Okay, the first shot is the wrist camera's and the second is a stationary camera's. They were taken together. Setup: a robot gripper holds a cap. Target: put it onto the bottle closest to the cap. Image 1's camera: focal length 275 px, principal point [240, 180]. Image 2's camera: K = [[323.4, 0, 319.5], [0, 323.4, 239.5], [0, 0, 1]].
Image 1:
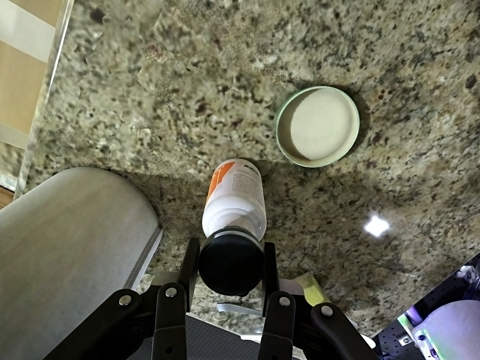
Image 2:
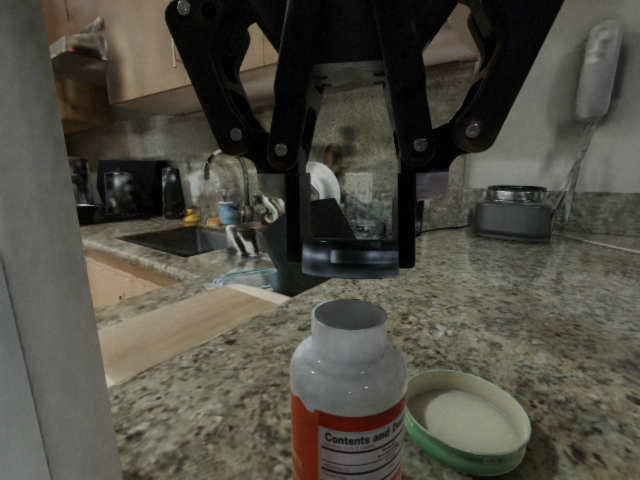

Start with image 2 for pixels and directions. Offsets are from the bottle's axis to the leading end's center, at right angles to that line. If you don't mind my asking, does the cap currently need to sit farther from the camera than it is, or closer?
closer
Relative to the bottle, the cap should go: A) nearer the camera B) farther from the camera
A
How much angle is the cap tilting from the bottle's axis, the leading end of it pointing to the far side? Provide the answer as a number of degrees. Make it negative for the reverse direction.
-12
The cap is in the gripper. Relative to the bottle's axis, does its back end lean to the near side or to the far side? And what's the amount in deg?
Far side, 12 deg
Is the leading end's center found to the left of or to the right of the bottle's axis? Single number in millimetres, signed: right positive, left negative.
0.0
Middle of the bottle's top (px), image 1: [233, 244]
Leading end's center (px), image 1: [232, 256]
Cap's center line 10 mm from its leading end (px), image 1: [231, 264]
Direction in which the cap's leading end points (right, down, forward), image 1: [0.01, -0.24, 0.97]
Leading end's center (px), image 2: [350, 273]
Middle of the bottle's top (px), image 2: [349, 313]
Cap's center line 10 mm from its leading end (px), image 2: [350, 249]
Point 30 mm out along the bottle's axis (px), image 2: [350, 243]
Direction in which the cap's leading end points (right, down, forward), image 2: [-0.02, 1.00, 0.01]
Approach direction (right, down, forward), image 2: [0.00, 0.98, 0.22]
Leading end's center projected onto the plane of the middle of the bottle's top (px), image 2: [349, 309]
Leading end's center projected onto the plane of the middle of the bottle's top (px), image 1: [233, 239]
